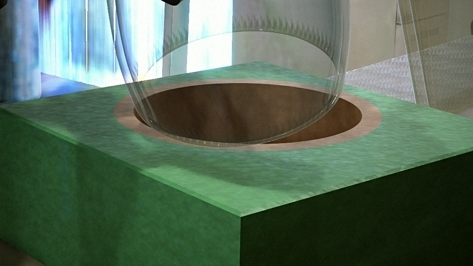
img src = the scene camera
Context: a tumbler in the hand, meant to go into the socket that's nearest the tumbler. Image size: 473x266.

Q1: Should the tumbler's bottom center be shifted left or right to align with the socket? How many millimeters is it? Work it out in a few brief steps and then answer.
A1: Bottom at [238, 84], socket at [247, 110]
Gap along the axis ≈ 12.2 mm
Pushed straight in, it lands at [237, 123]
Its miss has a component of 10.1 px left
Scale that way ≈ 3.26 px/mm
Offset = 10.1 / 3.26 = 3.1 mm
Final answer: 3.1 mm right

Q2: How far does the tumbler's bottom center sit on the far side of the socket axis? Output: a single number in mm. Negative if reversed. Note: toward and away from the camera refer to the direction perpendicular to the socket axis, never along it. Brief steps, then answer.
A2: Bottom at [238, 84], socket at [247, 110]
Gap along the axis ≈ 12.2 mm
Pushed straight in, it lands at [237, 123]
Its miss has a component of 13.4 px closer to the camera
Scale that way ≈ 0.88 px/mm
Offset = 13.4 / 0.88 = 15.2 mm
Final answer: -15.2

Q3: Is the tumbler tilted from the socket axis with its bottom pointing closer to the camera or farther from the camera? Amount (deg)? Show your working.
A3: If it were straight, the tumbler would be seen about 76° from end-on
It's seen about 56° from end-on
Its top leans 76 - 56 = 20° closer to the camera, so its bottom points farther from the camera
Final answer: 20° farther
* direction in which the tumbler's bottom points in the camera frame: [0.09, 0.80, 0.59]
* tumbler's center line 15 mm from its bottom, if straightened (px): [239, 34]
